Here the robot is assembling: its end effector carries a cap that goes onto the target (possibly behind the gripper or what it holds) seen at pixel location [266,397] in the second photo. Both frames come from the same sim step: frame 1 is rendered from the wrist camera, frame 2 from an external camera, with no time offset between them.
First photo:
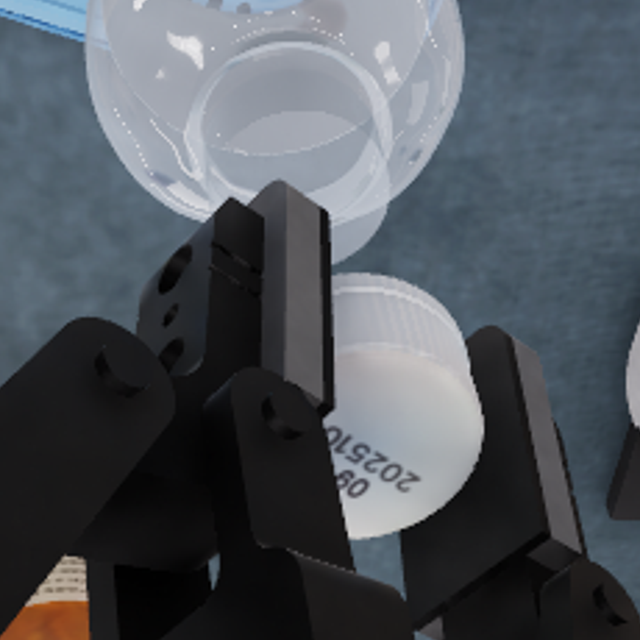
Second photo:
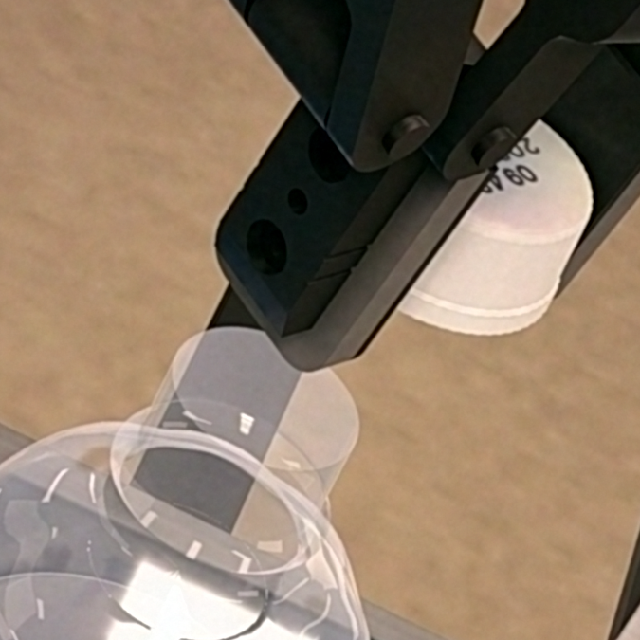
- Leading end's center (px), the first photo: [346, 376]
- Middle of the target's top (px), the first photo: [299, 193]
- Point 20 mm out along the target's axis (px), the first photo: [312, 272]
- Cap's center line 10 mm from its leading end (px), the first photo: [358, 425]
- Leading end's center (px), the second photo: [434, 249]
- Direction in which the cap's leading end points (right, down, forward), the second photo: [-0.37, 0.69, 0.62]
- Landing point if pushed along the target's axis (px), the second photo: [347, 412]
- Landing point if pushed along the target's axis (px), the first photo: [324, 258]
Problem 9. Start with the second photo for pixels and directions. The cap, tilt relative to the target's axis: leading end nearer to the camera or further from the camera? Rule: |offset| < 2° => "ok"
ok
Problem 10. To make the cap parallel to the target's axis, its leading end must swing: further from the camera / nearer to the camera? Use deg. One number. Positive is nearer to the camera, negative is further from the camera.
-1.4
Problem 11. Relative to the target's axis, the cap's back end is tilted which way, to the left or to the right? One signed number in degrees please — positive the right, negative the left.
-1.2
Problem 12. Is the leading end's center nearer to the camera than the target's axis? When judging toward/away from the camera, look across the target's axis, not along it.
No
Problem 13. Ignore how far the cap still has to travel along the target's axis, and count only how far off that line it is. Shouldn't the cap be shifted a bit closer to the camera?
Yes
